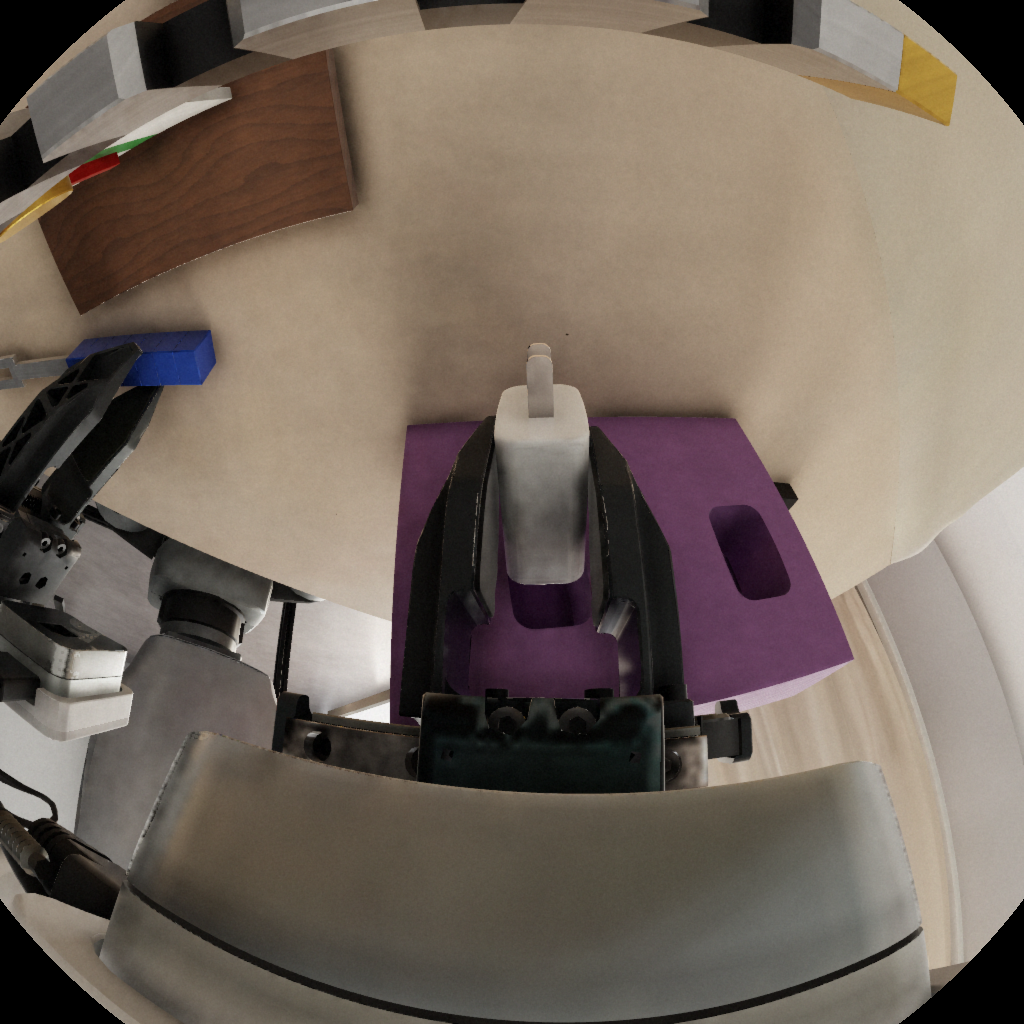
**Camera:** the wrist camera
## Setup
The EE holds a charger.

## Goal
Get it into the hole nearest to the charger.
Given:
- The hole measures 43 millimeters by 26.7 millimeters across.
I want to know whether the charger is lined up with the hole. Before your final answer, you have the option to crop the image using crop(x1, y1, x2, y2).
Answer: crop(330, 140, 820, 630)
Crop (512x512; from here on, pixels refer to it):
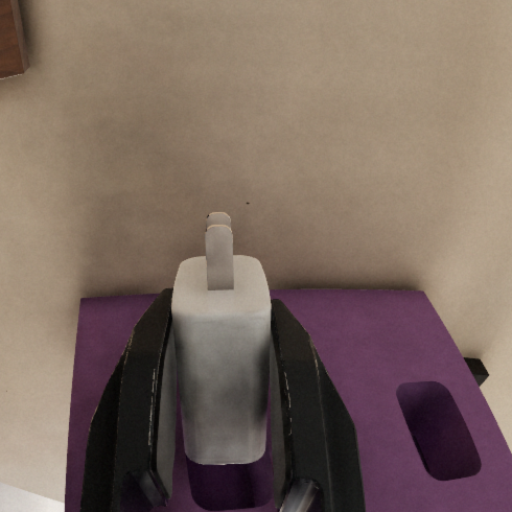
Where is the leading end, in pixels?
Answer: (224, 419)
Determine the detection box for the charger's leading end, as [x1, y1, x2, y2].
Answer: [184, 382, 265, 465]
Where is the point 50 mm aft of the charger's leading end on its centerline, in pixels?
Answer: (219, 260)
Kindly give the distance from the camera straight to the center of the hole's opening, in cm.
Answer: 14.7 cm
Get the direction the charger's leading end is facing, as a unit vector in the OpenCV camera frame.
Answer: [0.06, 0.82, 0.57]
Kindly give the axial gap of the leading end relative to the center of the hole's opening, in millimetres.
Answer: 10.4 mm
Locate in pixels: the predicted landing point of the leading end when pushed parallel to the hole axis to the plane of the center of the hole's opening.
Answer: (221, 437)
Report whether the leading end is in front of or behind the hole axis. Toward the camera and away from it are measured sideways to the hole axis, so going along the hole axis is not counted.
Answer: Behind
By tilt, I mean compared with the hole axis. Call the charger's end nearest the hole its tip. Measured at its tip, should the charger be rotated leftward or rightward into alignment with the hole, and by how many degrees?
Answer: Leftward, 8.0°
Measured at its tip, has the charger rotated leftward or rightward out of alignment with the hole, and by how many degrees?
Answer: Rightward, 8.0°
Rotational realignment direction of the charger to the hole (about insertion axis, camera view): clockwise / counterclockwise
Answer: counterclockwise
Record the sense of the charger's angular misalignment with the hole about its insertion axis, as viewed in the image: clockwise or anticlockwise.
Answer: clockwise
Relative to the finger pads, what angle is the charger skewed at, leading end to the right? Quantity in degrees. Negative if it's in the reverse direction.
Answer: 0.5
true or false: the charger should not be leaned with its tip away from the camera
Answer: false
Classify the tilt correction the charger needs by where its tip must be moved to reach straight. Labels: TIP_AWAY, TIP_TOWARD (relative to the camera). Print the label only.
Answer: TIP_AWAY
